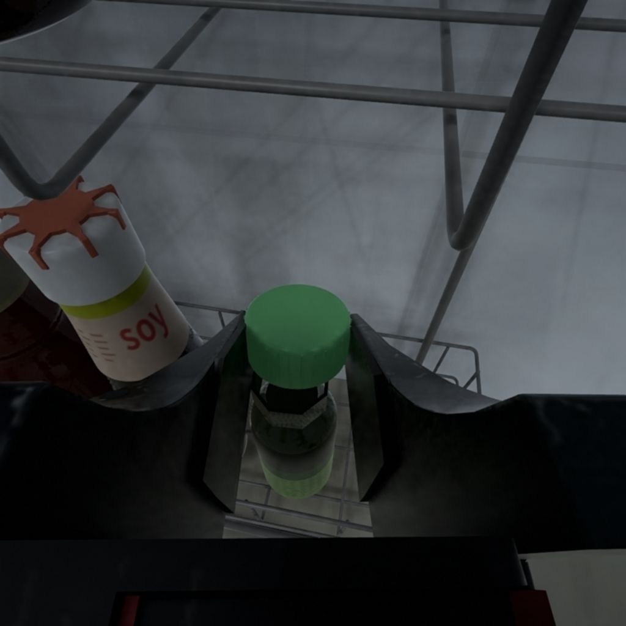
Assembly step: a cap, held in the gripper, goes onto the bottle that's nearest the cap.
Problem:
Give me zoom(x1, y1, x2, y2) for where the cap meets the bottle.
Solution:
zoom(210, 260, 380, 430)
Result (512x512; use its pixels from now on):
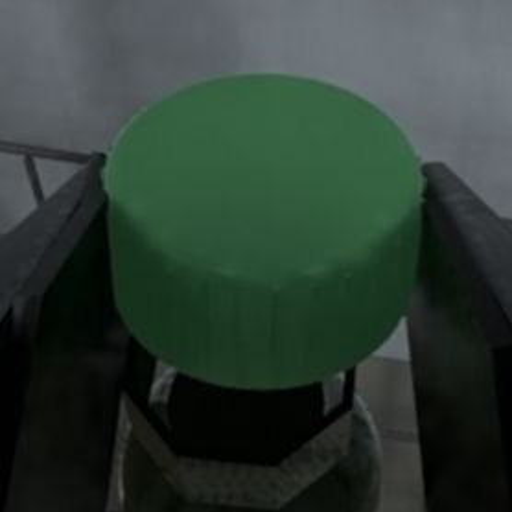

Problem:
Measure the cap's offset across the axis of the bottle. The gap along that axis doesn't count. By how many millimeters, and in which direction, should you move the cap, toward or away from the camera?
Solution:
5.4 mm toward the camera

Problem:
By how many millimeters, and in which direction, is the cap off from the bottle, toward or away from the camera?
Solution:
5.4 mm away from the camera

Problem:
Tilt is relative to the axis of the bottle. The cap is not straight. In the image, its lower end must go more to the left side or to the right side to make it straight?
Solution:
right

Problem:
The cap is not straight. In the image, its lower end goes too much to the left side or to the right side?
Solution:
left

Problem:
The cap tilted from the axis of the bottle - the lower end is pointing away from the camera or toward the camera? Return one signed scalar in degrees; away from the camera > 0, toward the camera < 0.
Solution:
-13

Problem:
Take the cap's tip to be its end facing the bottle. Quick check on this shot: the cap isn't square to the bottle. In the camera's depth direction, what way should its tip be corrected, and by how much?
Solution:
Away from the camera, 13°

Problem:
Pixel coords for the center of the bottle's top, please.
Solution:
(243, 351)

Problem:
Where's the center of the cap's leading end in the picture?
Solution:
(262, 272)

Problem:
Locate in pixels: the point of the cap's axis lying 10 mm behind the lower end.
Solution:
(263, 212)

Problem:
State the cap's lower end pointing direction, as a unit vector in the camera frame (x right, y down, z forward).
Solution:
[-0.03, 0.77, 0.64]

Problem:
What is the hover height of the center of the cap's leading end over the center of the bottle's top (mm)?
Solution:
9.8 mm

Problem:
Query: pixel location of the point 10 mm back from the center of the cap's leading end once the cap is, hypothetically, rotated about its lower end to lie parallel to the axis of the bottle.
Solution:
(259, 228)

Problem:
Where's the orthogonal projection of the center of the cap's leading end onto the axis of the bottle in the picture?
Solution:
(239, 313)

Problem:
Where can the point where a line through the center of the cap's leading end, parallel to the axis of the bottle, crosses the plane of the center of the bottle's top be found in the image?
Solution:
(265, 311)
